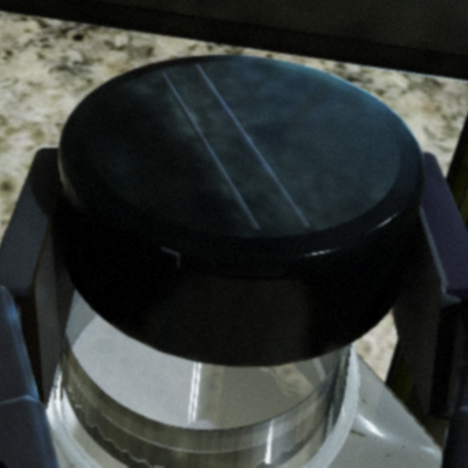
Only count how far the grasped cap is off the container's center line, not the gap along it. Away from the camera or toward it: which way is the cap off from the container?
away
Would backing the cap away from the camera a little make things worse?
Yes
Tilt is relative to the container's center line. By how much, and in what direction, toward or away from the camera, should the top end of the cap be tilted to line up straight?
9° toward the camera
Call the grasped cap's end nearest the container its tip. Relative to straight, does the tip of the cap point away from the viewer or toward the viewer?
toward
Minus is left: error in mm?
3.7 mm
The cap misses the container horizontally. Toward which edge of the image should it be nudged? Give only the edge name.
left
